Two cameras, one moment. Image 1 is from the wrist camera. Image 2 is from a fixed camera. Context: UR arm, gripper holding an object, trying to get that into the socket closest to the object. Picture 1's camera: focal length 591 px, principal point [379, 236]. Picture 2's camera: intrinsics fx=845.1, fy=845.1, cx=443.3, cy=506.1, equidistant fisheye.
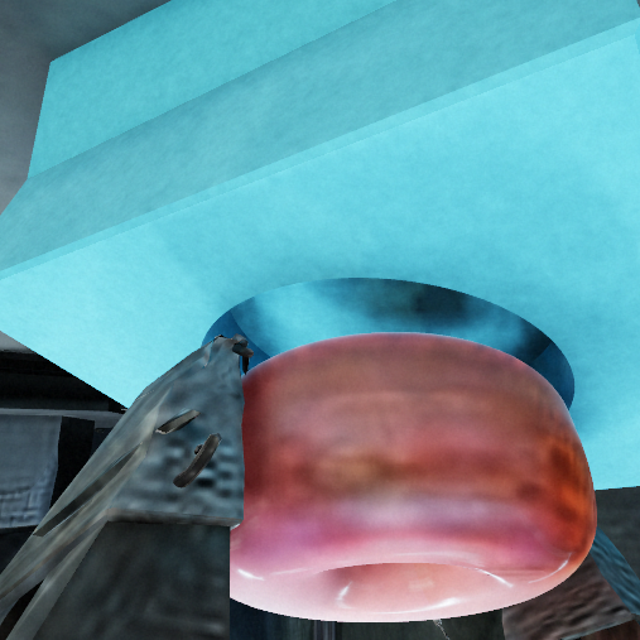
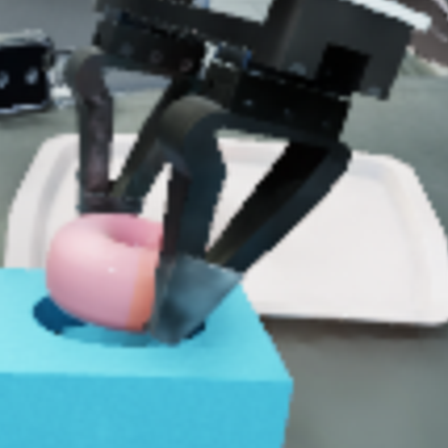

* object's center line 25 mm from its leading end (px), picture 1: [392, 579]
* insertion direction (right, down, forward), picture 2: [-0.24, 0.84, 0.48]
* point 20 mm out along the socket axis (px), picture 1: [371, 517]
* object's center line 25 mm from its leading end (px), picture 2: [137, 238]
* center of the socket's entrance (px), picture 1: [383, 393]
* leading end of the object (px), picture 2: [122, 305]
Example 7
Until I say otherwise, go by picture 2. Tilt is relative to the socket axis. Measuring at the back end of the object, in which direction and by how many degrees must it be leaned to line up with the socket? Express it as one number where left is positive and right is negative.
+6°
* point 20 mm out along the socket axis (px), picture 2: [125, 258]
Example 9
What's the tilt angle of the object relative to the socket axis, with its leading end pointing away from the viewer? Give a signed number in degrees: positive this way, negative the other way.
3
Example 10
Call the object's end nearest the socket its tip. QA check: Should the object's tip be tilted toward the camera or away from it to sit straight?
The tip should be tilted 3° toward the camera.
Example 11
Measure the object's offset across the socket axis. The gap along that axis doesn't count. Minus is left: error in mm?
0.8 mm
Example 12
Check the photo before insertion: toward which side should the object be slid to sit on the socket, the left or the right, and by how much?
The left, 0.8 mm
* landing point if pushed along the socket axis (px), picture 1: [388, 393]
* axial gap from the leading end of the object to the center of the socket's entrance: 3.0 mm
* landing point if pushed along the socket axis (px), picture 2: [121, 313]
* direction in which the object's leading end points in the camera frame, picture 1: [-0.02, -0.74, 0.68]
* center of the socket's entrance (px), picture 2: [119, 313]
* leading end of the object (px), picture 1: [386, 410]
